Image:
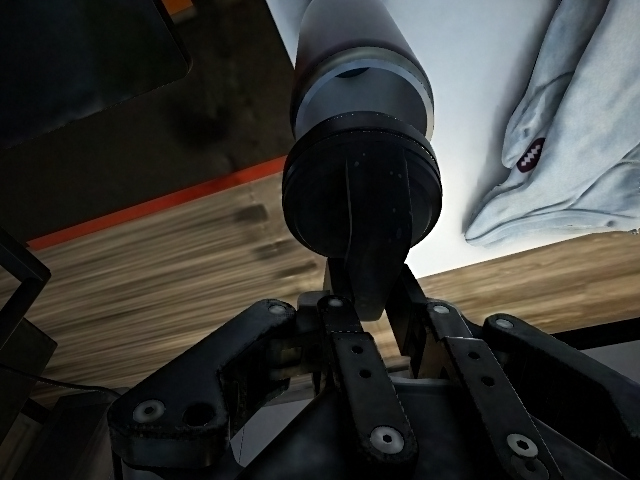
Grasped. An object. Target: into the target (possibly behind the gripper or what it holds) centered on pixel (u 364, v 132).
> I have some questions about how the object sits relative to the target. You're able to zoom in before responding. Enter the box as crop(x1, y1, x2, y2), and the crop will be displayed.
crop(160, 0, 550, 390)
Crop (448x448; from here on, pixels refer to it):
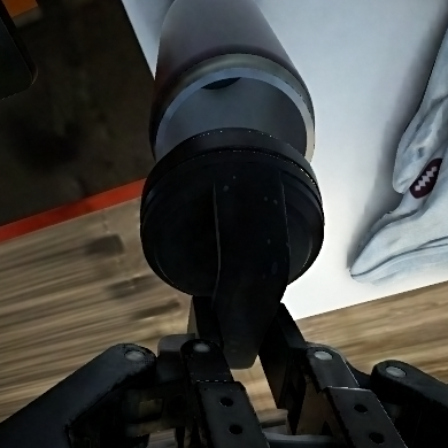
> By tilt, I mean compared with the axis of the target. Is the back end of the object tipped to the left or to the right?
left
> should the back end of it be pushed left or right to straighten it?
right
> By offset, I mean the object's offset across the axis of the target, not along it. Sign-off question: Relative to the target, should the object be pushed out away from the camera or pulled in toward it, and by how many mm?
In toward the camera, 6.3 mm
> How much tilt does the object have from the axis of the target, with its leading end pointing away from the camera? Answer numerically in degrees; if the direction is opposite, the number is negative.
-9.8
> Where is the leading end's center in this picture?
(228, 194)
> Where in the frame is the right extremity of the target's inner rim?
(307, 136)
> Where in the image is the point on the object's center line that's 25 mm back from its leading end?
(230, 234)
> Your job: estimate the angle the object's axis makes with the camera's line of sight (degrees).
40.8
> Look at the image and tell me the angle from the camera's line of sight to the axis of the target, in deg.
26.0
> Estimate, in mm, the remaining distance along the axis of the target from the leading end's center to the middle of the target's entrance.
28.1 mm
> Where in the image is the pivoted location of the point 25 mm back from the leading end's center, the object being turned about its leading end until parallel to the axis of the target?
(232, 225)
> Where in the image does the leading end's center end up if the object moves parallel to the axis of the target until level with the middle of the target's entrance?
(223, 165)
